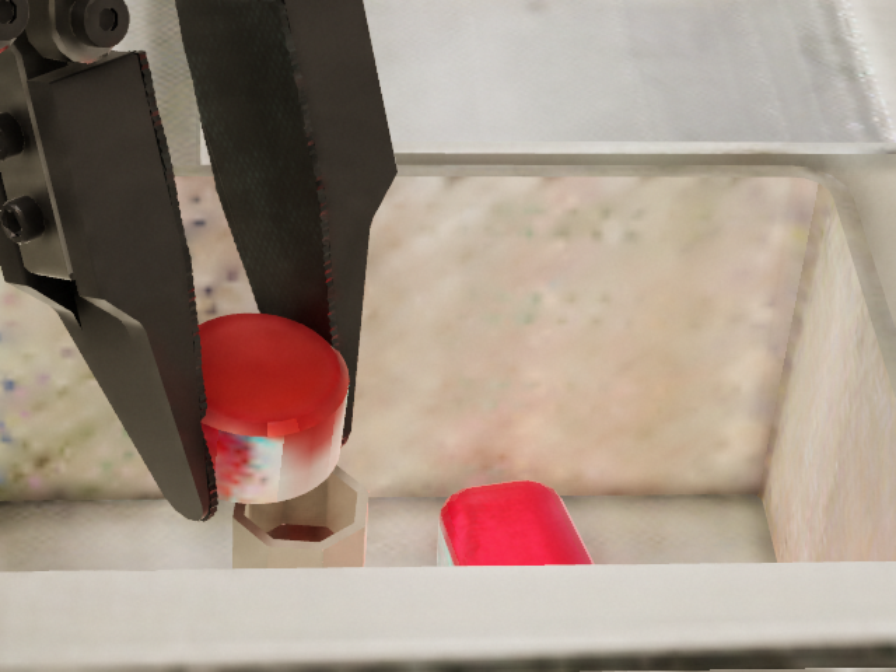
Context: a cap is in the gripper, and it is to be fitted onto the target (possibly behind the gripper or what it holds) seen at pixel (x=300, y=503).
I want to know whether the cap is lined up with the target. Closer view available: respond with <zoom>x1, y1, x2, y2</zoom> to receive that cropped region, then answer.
<zoom>0, 232, 440, 672</zoom>
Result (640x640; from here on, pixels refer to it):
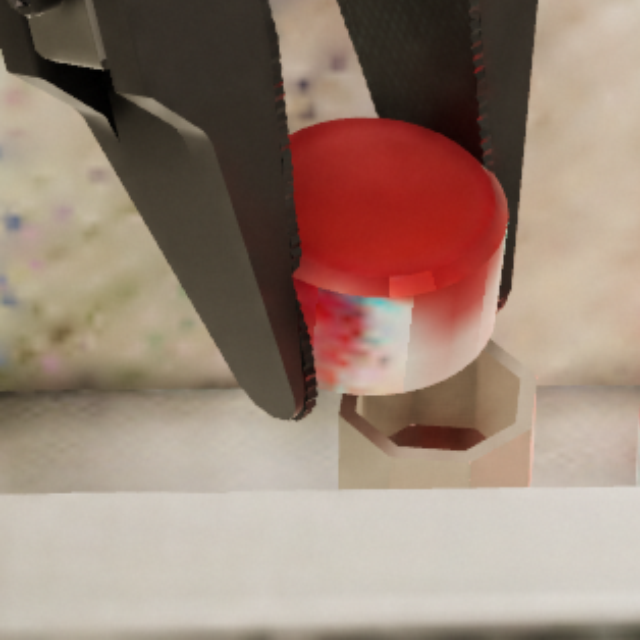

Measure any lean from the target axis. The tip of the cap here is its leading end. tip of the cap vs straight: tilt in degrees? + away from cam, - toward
+1.6°

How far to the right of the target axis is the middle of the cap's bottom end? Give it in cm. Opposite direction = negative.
-0.66

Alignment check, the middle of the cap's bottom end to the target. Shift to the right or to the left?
right

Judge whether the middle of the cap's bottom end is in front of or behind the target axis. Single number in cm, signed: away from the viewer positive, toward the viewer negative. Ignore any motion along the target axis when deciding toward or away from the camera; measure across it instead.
0.16

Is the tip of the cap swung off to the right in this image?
No.

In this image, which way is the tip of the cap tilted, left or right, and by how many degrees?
Left, 3.3 degrees

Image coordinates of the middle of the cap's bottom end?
(362, 308)

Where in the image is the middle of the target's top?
(437, 394)

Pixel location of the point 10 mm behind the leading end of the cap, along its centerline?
(369, 220)

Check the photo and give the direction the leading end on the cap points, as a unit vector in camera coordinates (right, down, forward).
[-0.11, 0.76, 0.63]

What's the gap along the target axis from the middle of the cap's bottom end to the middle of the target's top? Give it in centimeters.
0.84 cm

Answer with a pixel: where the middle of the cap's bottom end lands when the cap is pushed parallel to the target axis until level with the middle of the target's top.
(361, 381)
